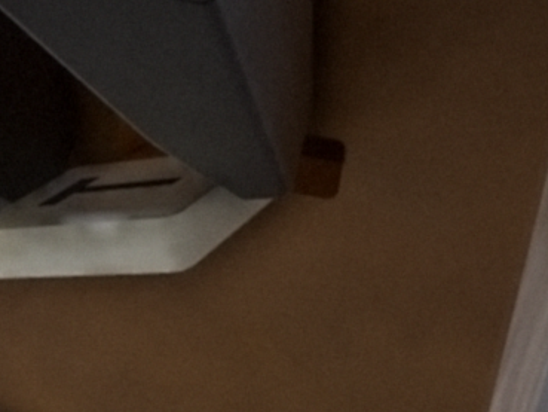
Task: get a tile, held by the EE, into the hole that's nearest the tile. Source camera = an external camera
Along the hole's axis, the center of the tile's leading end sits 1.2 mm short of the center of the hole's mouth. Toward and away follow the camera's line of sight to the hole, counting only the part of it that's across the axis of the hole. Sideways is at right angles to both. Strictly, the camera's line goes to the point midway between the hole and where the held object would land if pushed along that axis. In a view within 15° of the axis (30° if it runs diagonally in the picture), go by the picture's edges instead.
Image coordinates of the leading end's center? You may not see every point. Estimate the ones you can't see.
(170, 179)

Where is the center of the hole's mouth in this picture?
(222, 149)

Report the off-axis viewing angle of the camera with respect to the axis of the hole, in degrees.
26°

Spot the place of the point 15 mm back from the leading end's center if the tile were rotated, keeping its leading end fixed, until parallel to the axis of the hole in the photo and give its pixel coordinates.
(88, 222)

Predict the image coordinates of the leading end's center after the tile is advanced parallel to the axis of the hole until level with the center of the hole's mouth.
(177, 176)

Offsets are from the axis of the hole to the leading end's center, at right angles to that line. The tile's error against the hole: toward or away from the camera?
Away

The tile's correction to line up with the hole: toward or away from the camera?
Toward

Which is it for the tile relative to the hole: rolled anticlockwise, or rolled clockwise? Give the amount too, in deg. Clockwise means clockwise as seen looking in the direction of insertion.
Anticlockwise, 17°

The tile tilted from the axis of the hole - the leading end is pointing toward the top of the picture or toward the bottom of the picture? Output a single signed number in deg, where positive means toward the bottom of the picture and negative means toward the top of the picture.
-3

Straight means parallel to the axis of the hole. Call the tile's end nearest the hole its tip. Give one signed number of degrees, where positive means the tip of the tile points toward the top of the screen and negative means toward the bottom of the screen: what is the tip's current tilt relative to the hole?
3

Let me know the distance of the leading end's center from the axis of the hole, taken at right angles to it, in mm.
5 mm

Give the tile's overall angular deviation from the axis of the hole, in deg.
4°
